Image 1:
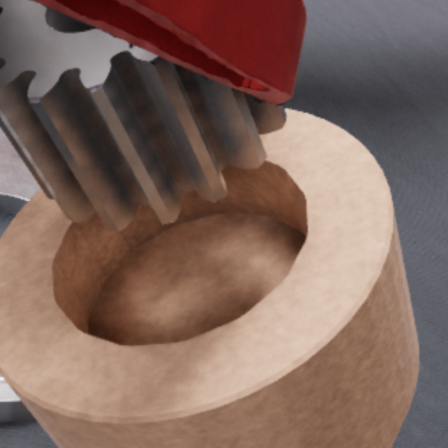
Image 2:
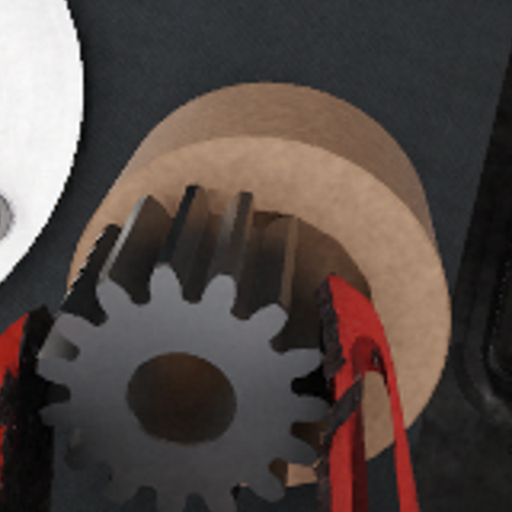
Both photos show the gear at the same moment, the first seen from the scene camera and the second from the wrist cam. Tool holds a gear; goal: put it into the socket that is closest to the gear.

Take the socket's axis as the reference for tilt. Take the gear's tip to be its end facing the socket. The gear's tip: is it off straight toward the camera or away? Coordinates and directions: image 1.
Away, by 2°.
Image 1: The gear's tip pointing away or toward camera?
away
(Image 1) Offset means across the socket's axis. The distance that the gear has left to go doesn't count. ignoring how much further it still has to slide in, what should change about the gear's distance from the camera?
make it closer
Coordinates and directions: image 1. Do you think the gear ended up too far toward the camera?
No
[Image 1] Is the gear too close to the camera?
No.
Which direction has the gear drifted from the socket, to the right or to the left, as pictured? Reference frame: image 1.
It has drifted to the right.
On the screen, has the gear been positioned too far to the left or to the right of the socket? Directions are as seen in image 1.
It has been positioned too far to the right.
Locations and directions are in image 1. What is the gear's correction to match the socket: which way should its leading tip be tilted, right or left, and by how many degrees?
Left, 3 degrees
